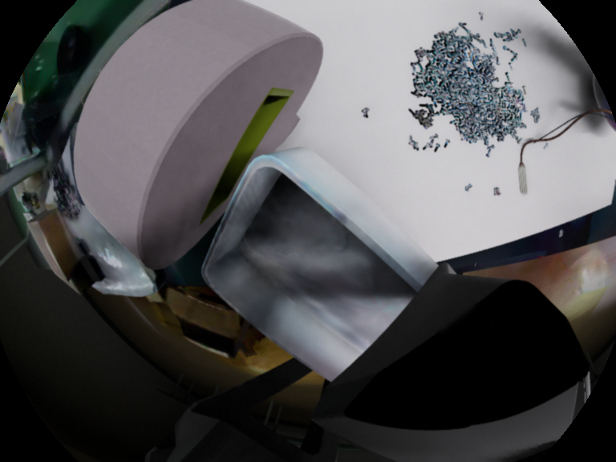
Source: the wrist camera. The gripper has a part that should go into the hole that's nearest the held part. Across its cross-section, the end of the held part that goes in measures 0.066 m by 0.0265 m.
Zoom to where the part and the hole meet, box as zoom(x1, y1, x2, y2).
zoom(50, 0, 430, 380)
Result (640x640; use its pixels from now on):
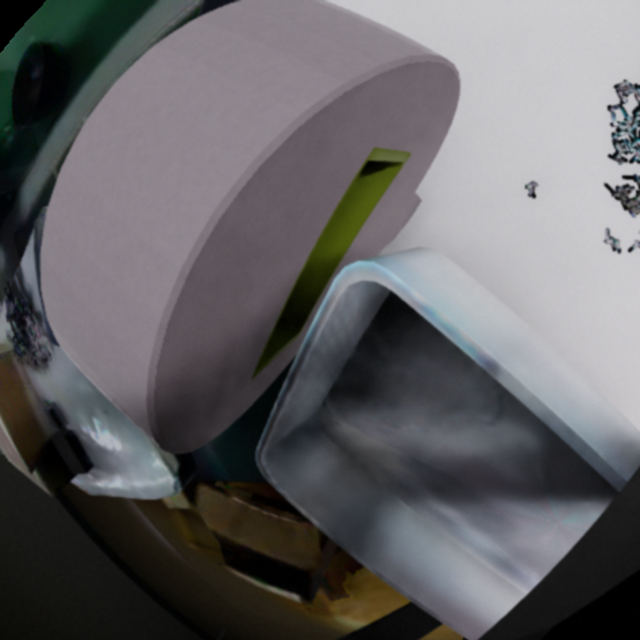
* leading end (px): (321, 359)
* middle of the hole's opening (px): (322, 266)
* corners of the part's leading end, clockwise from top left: (346, 257), (413, 243), (310, 412), (252, 459)
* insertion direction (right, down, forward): [-0.79, -0.58, -0.19]
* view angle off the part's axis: 74.2°
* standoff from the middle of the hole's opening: 0.017 m
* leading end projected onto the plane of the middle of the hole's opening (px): (265, 317)
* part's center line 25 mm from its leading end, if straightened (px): (409, 422)
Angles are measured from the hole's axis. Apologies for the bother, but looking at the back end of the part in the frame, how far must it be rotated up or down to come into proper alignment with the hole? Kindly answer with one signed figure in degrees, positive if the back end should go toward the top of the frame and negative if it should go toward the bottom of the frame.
+4.3°
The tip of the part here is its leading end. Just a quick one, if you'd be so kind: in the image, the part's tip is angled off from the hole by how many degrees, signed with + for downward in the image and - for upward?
-4.3°
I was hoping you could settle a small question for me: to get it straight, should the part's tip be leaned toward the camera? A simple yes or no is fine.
Yes
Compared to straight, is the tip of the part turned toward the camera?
No
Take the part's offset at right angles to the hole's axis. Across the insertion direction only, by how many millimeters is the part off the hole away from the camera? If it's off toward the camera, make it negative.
-16 mm
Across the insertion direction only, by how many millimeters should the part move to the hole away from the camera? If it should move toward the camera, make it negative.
+16 mm
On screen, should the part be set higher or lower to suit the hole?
higher
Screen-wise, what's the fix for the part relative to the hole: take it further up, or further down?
Take it further up on the screen.
